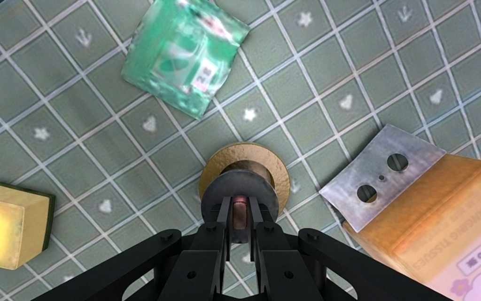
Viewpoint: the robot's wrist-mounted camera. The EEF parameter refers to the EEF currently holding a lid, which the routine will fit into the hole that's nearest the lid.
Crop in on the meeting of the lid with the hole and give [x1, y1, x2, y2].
[190, 130, 330, 270]
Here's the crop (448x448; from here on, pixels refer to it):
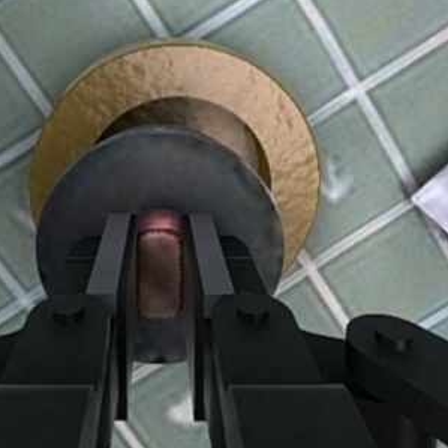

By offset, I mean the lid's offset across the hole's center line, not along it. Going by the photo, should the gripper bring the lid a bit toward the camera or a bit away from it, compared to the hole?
A bit away from the camera, 2.3 mm.

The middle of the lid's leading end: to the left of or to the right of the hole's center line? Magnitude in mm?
Left, 6.7 mm

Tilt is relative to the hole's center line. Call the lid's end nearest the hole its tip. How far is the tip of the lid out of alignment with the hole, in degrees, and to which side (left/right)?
4 degrees, right

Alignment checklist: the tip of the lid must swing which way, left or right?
left
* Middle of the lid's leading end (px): (160, 220)
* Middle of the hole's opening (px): (177, 189)
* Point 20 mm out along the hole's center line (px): (183, 217)
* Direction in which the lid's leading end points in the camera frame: [0.00, -0.16, 0.99]
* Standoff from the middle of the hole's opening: 23.8 mm
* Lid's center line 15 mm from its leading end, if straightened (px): (163, 248)
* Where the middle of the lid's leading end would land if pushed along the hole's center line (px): (156, 187)
